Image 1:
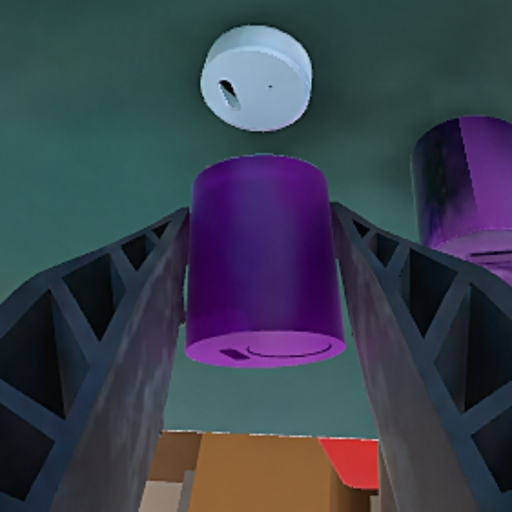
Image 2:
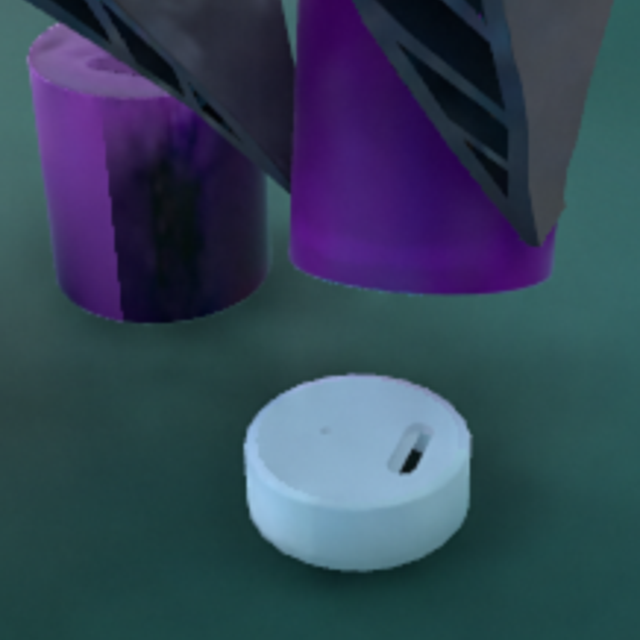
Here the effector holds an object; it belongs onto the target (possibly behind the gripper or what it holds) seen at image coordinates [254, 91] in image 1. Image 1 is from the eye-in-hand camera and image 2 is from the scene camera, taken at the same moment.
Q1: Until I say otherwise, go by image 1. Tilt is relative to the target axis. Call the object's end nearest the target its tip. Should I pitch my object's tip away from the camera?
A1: Yes.
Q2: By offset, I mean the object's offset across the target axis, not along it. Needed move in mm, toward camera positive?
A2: 13.6 mm
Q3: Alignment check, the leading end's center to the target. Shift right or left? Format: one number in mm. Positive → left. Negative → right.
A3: 4.8
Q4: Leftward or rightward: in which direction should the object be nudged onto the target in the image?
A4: Leftward
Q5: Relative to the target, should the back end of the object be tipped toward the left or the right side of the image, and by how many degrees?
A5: Toward the left side, 11.5 degrees
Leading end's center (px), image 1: [259, 186]
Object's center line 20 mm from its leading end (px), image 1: [263, 289]
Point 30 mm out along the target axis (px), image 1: [229, 206]
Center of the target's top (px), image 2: [357, 437]
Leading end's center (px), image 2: [420, 264]
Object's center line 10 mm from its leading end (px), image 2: [426, 168]
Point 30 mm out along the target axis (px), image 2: [355, 175]
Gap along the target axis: 12.6 mm
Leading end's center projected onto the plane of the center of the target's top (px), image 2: [419, 364]
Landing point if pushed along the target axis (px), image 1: [267, 142]
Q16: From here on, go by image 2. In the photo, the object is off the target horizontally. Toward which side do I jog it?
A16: The left side
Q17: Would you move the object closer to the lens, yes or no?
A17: Yes
